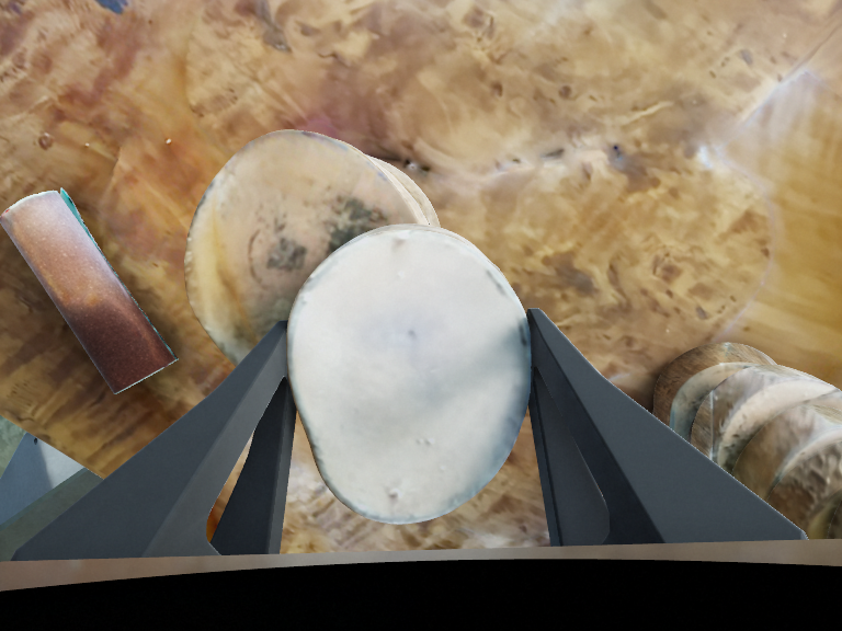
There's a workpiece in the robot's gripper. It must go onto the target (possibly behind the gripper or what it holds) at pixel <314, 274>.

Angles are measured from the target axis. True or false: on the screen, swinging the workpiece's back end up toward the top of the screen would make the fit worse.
True
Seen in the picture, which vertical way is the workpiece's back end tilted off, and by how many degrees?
Up, 3°
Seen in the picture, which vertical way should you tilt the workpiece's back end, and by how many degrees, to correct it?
Down, 3°
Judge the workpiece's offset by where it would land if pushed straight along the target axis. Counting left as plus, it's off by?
-26.1 mm
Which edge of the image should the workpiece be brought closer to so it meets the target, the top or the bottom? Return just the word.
top
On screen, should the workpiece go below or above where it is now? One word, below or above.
above
